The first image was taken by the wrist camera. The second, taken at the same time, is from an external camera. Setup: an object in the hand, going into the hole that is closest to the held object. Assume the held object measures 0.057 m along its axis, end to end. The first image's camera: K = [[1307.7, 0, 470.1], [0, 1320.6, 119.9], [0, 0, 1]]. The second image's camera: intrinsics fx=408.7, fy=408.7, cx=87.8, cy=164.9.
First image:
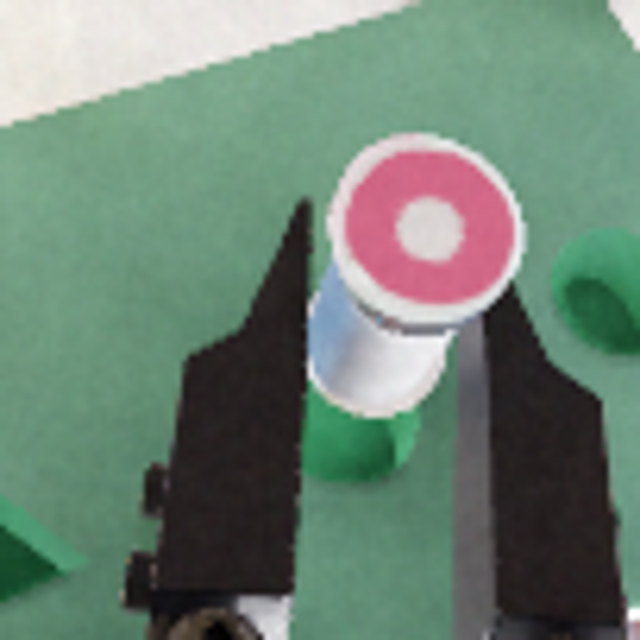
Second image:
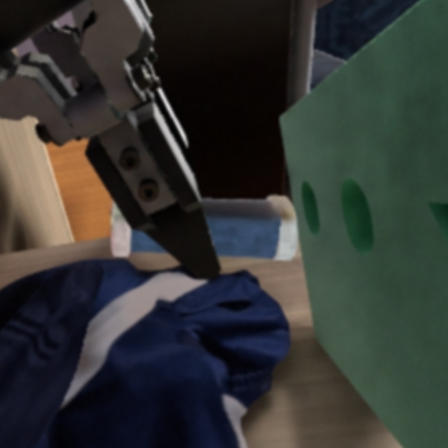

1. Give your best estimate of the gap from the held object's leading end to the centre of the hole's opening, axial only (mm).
19 mm
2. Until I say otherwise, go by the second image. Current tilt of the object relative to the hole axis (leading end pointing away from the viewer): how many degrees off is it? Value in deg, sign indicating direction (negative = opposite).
5
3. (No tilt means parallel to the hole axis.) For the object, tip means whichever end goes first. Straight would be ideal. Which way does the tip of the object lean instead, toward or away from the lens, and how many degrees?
Away from the lens, 5°
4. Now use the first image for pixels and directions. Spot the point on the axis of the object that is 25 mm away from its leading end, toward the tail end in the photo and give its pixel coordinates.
[396, 298]
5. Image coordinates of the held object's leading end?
[369, 347]
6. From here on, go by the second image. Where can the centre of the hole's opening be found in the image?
[355, 216]
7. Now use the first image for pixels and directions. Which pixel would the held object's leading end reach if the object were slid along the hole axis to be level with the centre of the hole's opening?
[349, 394]
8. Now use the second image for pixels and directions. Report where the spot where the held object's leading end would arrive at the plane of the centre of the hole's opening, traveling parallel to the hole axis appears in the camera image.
[354, 221]
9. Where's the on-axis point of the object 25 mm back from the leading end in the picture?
[208, 226]
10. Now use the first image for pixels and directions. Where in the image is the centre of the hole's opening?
[344, 408]
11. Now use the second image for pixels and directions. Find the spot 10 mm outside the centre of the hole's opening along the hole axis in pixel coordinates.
[320, 219]
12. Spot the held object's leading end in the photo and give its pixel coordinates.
[288, 227]
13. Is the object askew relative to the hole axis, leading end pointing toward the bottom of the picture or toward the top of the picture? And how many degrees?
down, 6 degrees
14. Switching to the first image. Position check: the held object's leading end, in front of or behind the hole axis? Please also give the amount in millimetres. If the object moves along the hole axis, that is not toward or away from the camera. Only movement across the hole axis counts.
behind, 2 mm
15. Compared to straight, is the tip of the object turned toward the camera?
No
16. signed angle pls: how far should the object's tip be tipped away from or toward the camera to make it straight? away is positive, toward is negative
-8°
